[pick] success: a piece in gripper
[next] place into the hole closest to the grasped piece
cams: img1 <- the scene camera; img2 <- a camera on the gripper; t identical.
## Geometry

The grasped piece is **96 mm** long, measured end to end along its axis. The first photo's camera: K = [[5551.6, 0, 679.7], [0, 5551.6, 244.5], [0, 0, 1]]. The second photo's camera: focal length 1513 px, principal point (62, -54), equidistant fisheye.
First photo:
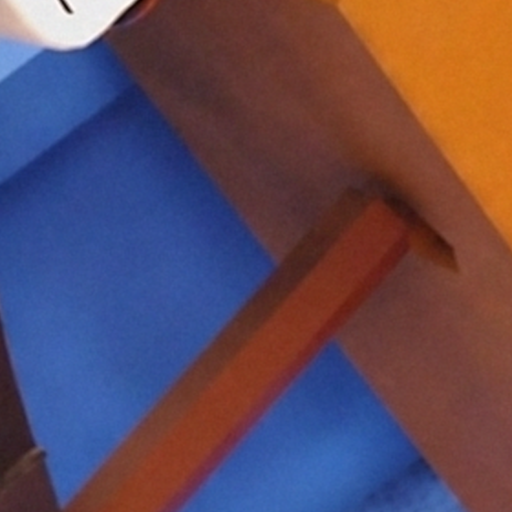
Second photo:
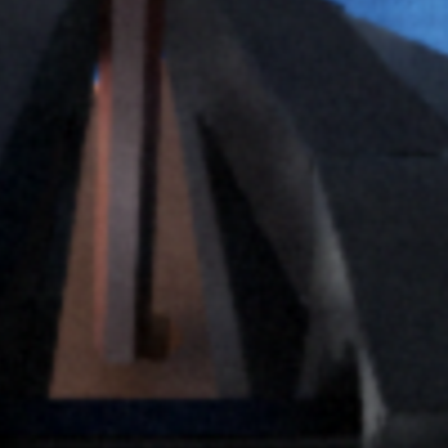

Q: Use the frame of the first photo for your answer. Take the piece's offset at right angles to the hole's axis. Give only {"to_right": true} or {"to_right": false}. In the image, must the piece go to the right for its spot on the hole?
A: {"to_right": true}

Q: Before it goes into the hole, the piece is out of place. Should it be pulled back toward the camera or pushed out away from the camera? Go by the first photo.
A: Pushed out

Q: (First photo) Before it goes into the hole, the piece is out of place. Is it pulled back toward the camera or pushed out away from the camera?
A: Pulled back

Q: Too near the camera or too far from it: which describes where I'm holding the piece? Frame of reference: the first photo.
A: Too near the camera.
